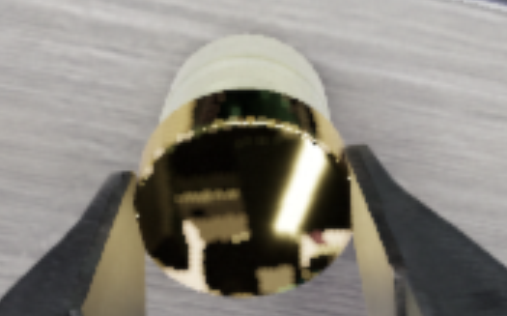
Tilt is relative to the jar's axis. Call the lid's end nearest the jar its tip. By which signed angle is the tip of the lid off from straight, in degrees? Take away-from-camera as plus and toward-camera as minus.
-11°

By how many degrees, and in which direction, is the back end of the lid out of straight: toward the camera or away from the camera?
11°, away from the camera

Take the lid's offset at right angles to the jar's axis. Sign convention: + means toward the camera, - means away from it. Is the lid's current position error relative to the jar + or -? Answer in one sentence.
The error is +.

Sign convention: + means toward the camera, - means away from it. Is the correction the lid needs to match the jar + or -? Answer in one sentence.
The correction is -.

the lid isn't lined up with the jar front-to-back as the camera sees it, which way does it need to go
back, away from the camera
